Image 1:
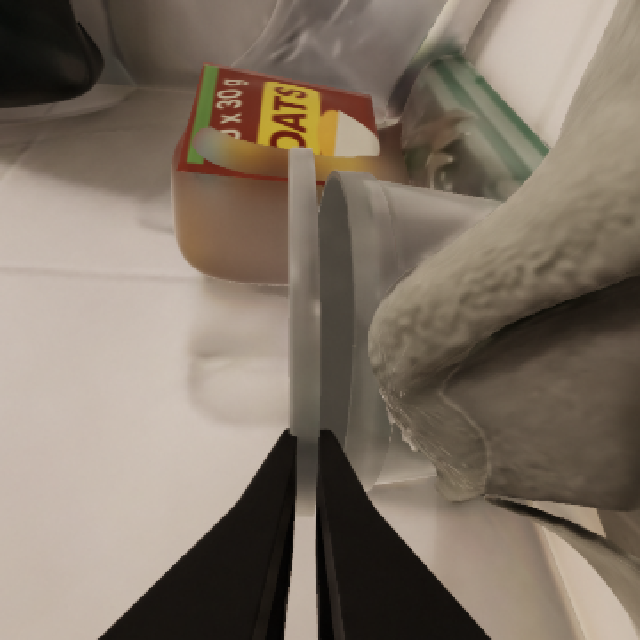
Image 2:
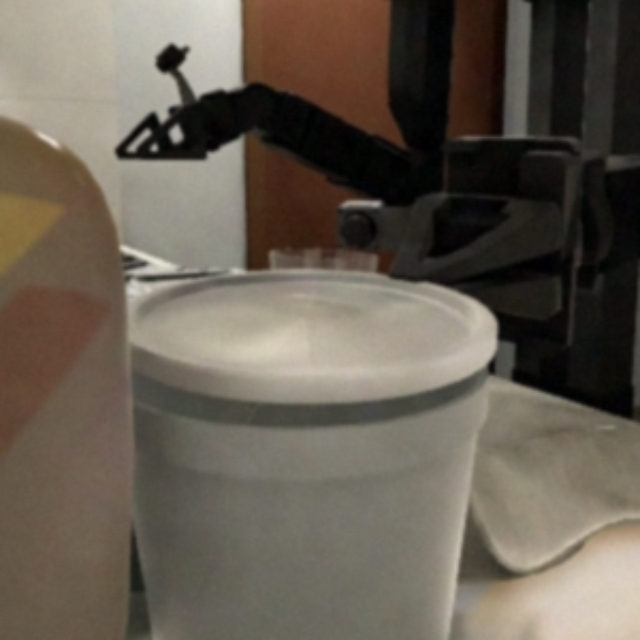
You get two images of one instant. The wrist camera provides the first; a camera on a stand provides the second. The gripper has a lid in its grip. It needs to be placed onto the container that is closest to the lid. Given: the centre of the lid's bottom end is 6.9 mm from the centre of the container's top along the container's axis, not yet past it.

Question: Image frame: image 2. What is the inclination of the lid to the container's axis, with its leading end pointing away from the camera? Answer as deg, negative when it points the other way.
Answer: 3.5
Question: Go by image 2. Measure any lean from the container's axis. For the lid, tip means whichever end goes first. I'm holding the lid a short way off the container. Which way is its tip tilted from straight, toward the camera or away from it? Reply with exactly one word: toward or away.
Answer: away
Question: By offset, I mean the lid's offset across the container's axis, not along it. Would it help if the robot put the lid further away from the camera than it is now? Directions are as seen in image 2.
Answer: No
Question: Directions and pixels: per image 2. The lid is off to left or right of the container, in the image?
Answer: Right
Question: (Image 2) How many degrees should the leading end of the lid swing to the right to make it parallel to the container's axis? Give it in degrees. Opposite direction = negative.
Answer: 0.7
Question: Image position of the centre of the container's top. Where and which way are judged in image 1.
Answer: (323, 328)
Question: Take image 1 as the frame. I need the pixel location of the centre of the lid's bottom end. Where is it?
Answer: (308, 328)
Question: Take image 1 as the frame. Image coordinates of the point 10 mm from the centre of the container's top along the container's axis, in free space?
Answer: (296, 327)
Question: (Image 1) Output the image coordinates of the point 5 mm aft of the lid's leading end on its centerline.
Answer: (293, 328)
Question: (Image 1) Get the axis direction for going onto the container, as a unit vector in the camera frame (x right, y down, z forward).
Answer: [0.99, 0.03, 0.14]
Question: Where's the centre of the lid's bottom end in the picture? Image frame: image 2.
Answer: (305, 327)
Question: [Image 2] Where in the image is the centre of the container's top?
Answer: (298, 357)
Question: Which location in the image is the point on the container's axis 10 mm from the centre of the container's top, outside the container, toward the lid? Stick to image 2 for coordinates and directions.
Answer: (298, 325)
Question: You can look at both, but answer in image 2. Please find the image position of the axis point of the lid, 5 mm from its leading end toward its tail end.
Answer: (305, 312)
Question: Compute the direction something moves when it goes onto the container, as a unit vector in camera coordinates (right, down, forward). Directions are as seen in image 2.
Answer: [0.01, 0.99, 0.14]
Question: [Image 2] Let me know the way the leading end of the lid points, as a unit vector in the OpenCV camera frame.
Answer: [0.00, 0.98, 0.20]
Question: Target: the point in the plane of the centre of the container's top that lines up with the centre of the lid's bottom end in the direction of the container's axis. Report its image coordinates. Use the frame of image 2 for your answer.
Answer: (305, 348)
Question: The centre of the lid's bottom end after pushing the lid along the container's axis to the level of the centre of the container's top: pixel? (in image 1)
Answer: (327, 328)
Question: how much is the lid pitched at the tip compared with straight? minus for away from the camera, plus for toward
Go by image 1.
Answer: +3.3°
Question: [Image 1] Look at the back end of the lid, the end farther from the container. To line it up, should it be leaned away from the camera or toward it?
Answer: Toward it
